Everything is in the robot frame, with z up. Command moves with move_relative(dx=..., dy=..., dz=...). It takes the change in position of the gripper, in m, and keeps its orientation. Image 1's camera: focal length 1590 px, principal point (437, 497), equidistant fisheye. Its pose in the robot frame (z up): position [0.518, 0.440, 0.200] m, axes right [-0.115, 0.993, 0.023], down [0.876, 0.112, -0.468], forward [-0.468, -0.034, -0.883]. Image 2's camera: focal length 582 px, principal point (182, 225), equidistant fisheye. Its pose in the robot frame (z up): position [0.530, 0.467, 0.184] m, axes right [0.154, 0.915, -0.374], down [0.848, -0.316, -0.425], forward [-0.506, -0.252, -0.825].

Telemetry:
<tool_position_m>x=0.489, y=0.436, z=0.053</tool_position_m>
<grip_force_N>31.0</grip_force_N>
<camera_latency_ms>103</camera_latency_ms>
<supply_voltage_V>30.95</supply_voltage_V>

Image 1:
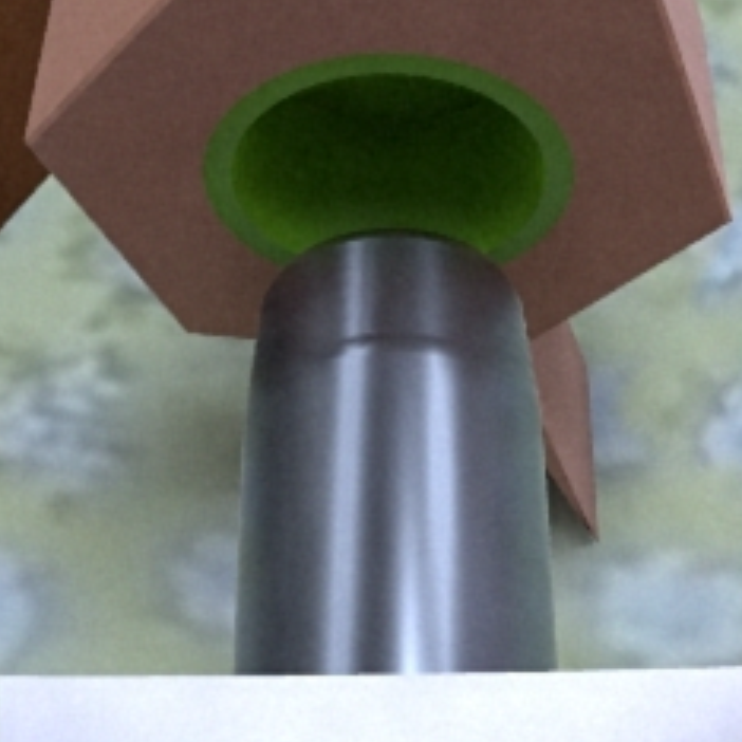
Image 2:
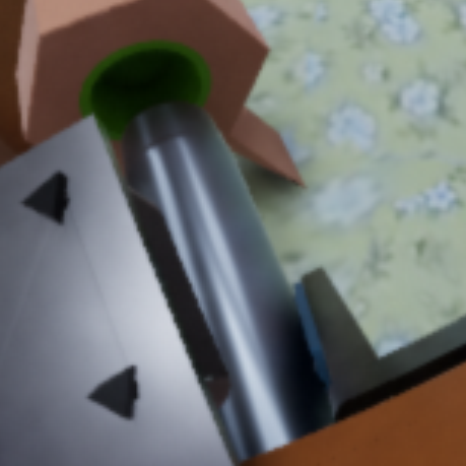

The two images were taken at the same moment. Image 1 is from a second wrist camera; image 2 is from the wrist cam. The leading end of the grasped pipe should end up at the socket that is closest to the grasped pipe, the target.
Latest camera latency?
103 ms
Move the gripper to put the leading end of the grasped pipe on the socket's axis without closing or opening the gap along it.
move_relative(dx=0.000, dy=0.000, dz=0.007)
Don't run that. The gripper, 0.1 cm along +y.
move_relative(dx=0.000, dy=0.001, dz=0.000)
